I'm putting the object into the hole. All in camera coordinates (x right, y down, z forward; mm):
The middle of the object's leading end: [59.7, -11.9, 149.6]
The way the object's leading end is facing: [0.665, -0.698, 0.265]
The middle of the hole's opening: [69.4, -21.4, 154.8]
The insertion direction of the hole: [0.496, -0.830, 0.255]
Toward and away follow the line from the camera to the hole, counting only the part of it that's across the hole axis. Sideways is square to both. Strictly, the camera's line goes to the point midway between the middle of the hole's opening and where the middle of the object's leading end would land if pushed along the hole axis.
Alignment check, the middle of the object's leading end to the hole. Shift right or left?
Right
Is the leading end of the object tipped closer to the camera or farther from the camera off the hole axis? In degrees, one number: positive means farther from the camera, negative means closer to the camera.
5
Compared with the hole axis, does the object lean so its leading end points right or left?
Right
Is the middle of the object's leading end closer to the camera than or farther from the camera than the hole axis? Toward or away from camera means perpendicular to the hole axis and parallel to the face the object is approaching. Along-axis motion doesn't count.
Closer
